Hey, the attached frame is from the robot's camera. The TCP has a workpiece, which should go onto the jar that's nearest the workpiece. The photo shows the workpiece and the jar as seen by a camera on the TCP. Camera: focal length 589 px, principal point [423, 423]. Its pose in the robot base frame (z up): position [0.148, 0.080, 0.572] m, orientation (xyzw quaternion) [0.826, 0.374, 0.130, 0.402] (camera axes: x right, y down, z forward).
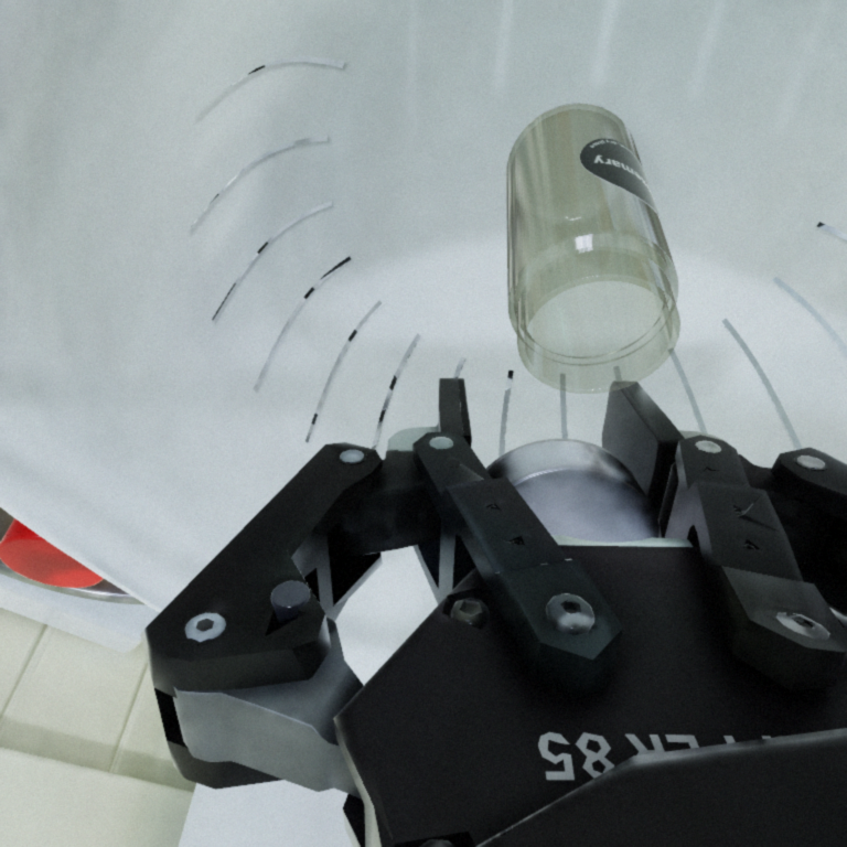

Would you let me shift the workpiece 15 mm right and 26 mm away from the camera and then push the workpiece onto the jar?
No. That move goes the wrong way. Tilt the workpiece's back end 11 deg left and 24 deg away from the camera, pivoting on its leading end. Move the workpiece 15 mm right and 26 mm towards the camera. Then slide it straight on.
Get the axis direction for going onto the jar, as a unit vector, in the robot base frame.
[0.00, 0.00, -1.00]
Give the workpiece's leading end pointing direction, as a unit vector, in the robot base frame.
[0.25, -0.36, -0.90]
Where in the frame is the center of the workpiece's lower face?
[551, 518]
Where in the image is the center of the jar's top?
[596, 340]
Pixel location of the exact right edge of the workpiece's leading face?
[641, 502]
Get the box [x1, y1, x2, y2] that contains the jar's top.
[516, 275, 680, 394]
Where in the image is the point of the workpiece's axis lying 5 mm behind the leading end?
[555, 530]
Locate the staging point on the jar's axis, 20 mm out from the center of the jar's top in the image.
[606, 400]
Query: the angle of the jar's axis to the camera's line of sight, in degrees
43
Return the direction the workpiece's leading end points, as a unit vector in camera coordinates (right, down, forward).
[-0.01, -0.41, 0.91]
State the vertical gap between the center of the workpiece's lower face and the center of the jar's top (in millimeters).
34
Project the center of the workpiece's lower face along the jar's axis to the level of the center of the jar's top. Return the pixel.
[544, 416]
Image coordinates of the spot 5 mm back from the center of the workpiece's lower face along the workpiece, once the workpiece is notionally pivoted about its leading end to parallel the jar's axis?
[552, 536]
